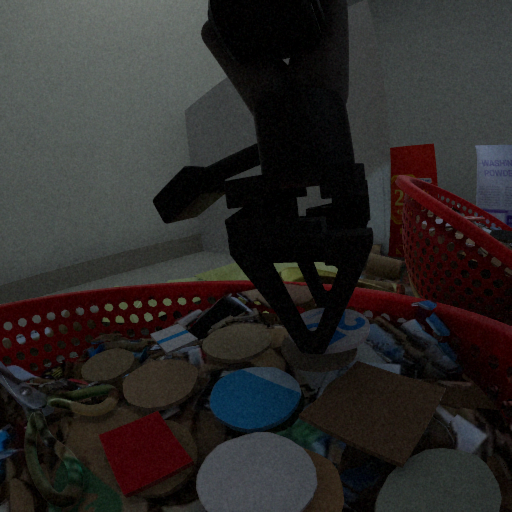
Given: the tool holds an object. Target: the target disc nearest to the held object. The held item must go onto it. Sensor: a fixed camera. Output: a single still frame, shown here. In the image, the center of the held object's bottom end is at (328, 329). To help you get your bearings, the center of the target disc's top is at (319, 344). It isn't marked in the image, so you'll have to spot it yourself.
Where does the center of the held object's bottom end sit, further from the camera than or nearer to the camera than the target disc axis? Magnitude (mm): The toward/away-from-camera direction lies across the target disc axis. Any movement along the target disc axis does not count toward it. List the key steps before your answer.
Bottom at (328, 329), target disc at (319, 344)
Gap along the axis ≈ 12.6 mm
Pushed straight on, it lands at (328, 345)
Its miss has a component of 1.1 px nearer to the camera
Scale that way ≈ 0.75 px/mm
Offset = 1.1 / 0.75 = 1.5 mm
So: 1.5 mm nearer
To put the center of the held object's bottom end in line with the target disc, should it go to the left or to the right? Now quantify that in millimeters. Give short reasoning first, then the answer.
Bottom at (328, 329), target disc at (319, 344)
Gap along the axis ≈ 12.6 mm
Pushed straight on, it lands at (328, 345)
Its miss has a component of 9.1 px to the right
Scale that way ≈ 1.39 px/mm
Offset = 9.1 / 1.39 = 6.5 mm
So: 6.5 mm left
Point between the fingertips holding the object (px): (321, 328)
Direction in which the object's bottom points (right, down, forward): [0.11, 0.97, 0.22]
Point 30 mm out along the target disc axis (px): (318, 307)
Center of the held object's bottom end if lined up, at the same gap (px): (319, 329)
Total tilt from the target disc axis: 1°
